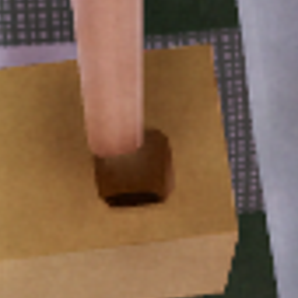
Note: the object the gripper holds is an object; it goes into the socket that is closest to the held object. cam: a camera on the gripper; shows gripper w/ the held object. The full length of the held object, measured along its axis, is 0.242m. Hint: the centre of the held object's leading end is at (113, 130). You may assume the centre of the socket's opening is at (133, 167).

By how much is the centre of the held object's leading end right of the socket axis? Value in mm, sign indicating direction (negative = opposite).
-2

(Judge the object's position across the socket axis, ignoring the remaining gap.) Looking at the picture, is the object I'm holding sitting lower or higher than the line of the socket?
higher

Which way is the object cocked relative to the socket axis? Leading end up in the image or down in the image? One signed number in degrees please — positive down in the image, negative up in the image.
0
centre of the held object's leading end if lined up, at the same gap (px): (133, 161)
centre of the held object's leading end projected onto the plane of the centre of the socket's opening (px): (114, 137)
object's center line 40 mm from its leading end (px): (107, 22)
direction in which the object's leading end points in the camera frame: [0.02, 0.37, 0.93]

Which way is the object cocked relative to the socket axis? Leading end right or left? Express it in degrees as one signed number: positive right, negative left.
0
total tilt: 0°
